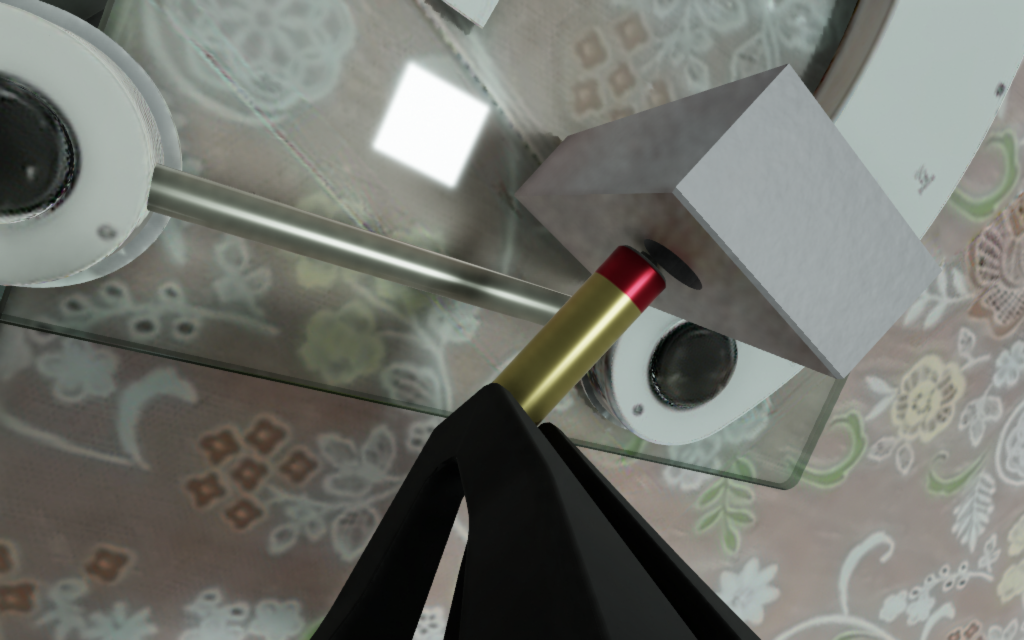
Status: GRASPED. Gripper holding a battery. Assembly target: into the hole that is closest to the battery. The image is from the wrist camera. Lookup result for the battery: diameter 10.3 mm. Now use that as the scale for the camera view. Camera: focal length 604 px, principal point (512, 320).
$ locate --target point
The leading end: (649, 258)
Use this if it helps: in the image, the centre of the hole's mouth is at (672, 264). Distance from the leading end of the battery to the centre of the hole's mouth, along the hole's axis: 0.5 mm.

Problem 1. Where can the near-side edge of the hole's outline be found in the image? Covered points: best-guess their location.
(679, 257)
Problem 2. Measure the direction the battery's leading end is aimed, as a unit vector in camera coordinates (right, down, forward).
[0.68, -0.73, -0.01]
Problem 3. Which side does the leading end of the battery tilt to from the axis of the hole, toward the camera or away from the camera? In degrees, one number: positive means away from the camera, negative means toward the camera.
-1
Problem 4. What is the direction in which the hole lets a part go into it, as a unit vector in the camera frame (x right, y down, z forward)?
[0.68, -0.74, 0.01]
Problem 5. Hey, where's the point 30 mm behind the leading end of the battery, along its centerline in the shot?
(525, 392)
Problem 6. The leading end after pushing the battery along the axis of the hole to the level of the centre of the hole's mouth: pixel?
(651, 256)
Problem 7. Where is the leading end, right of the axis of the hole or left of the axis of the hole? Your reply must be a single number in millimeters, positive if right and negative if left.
-3
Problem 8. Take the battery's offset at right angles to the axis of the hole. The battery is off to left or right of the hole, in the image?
Left
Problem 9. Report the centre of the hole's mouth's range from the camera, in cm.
9.8 cm
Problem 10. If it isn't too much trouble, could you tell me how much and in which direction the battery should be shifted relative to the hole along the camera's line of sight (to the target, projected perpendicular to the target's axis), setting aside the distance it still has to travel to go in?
4 mm toward the camera
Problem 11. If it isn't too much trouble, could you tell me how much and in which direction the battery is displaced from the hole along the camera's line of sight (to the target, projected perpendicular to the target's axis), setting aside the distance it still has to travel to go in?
4 mm away from the camera
